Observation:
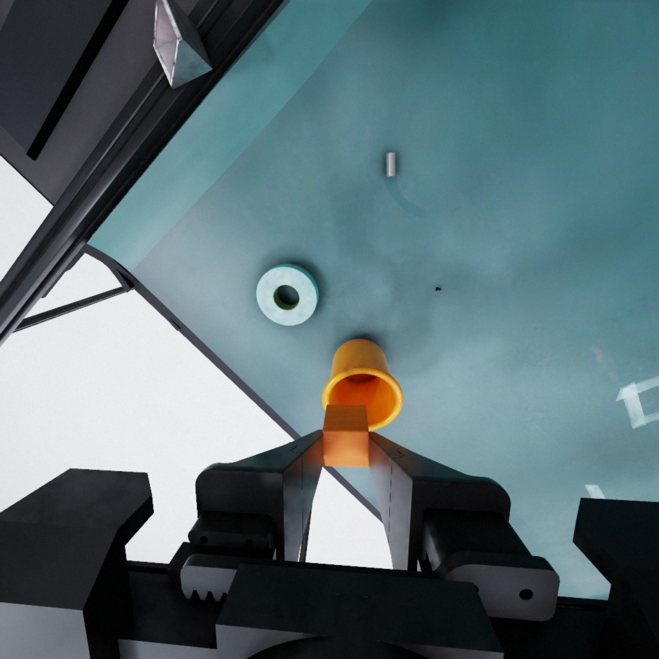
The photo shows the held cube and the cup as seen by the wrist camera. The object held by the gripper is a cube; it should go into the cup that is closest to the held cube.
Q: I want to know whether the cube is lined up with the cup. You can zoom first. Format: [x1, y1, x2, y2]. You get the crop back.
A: [240, 330, 400, 490]
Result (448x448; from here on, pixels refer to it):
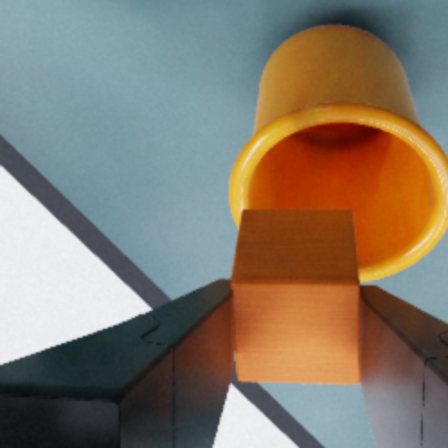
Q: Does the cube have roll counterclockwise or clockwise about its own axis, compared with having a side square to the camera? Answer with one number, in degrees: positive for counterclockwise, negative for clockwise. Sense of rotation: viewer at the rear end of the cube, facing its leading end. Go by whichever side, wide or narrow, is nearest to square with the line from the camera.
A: 4
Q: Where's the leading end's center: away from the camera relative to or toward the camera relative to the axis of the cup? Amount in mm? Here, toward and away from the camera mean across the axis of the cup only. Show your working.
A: Leading end at (298, 254), cup at (341, 203)
Gap along the axis ≈ 22.8 mm
Pushed straight in, it lands at (299, 189)
Its miss has a component of 14.7 px toward the camera
Scale that way ≈ 3.0 px/mm
Offset = 14.7 / 3.0 = 4.9 mm
Answer: toward, 4.9 mm
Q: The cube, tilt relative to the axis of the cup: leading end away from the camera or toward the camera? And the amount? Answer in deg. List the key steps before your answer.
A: Leading end at (298, 254)
20 mm back along its center line: (296, 316)
If it were straight, that would be at (298, 326)
The difference has a component of 9.2 px toward the camera
At about 3.46 px/mm, that's 9.2 / 3.46 = 2.7 mm
Its rear end leans asin(2.7 / 20) = 8° that way, so its leading end points away from the camera
Answer: away, 8°
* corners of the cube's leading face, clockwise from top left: (241, 207), (353, 207), (354, 299), (247, 298)
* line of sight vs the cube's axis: 37°
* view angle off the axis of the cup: 41°
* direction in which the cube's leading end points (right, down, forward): [0.09, -0.30, 0.95]
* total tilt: 8°
